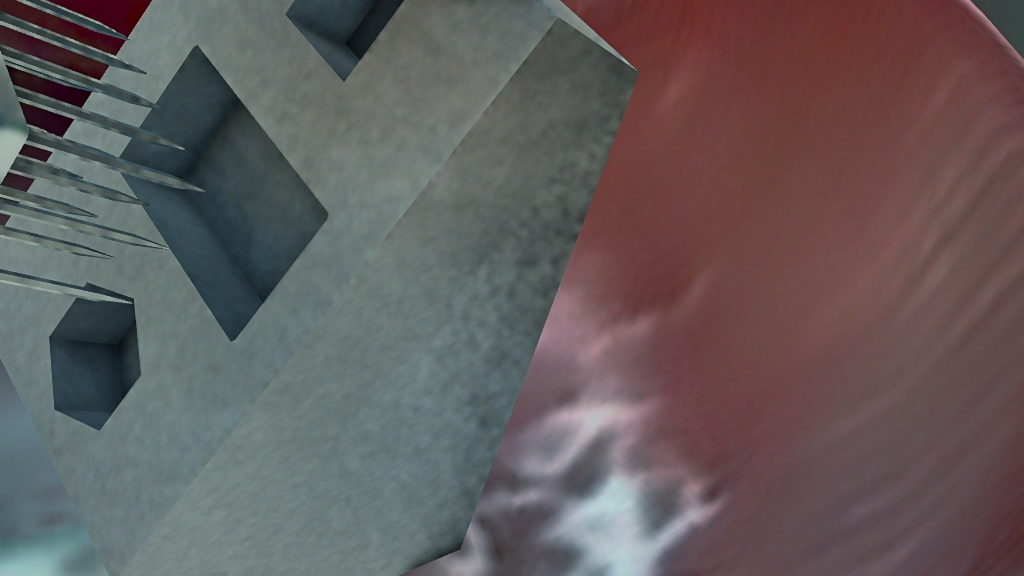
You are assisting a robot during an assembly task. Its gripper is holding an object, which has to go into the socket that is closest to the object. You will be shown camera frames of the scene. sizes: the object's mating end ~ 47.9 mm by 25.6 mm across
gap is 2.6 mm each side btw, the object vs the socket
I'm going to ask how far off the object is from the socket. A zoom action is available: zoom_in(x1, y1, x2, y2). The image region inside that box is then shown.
zoom_in(0, 0, 540, 540)
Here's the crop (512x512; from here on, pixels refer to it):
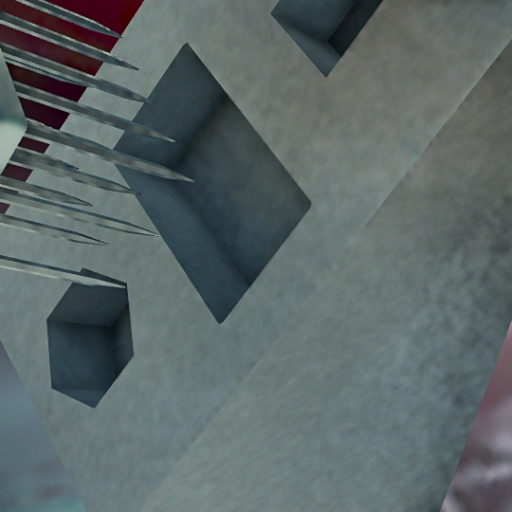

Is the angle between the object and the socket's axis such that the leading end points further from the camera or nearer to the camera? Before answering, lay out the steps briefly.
Leading end at (123, 155)
10 mm back along its center line: (71, 139)
If it were straight, that would be at (76, 142)
The difference has a component of 5.6 px further from the camera
At about 3.45 px/mm, that's 5.6 / 3.45 = 1.6 mm
Its tail end leans asin(1.6 / 10) = 9° that way, so its leading end points nearer to the camera
Answer: nearer

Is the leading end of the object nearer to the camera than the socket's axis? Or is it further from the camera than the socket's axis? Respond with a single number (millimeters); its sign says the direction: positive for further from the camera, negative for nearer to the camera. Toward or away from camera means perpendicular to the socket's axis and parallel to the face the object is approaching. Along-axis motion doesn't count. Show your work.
Leading end at (123, 155), socket at (202, 177)
Gap along the axis ≈ 19.0 mm
Pushed straight in, it lands at (203, 178)
Its miss has a component of 0.9 px nearer to the camera
Scale that way ≈ 3.41 px/mm
Offset = 0.9 / 3.41 = 0.3 mm
Answer: -0.3

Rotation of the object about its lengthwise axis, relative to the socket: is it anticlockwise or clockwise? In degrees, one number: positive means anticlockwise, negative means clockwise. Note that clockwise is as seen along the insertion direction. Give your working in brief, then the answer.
Across its leading end, its midline runs from (91, 206) to (156, 102)
Matched to the socket, that would run from (92, 207) to (156, 102)
So it's rolled about 1° clockwise
Answer: -1

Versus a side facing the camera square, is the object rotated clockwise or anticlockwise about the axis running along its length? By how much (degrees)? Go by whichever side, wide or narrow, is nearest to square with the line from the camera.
clockwise, 29°
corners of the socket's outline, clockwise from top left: (186, 40), (313, 204), (220, 326), (108, 155)
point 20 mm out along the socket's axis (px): (118, 154)
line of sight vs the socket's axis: 50°
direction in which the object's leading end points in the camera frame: [0.65, 0.20, 0.73]
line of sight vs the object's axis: 63°
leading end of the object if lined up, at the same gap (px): (122, 155)
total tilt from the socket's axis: 10°
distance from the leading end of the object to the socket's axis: 0.3 mm
